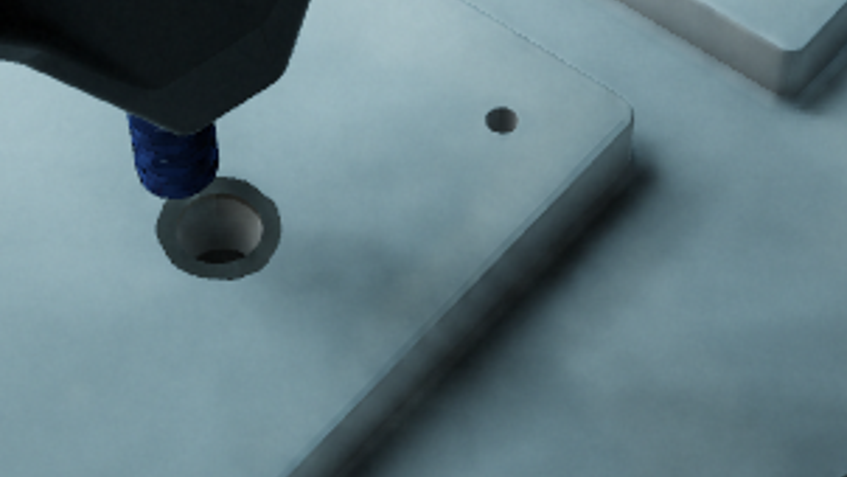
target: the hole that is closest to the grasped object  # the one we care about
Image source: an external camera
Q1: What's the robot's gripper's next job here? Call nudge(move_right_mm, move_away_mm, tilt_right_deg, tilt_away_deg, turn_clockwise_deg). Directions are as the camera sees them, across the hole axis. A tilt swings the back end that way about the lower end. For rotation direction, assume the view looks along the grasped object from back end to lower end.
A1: nudge(3.7, 0.9, 3, 2, 0)
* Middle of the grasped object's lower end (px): (177, 165)
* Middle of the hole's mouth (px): (218, 228)
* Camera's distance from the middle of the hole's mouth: 32.5 cm
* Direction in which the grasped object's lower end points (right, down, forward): [0.11, 0.54, 0.83]
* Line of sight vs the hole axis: 35.6°
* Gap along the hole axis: 0.012 m
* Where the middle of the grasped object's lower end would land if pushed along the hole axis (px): (183, 237)
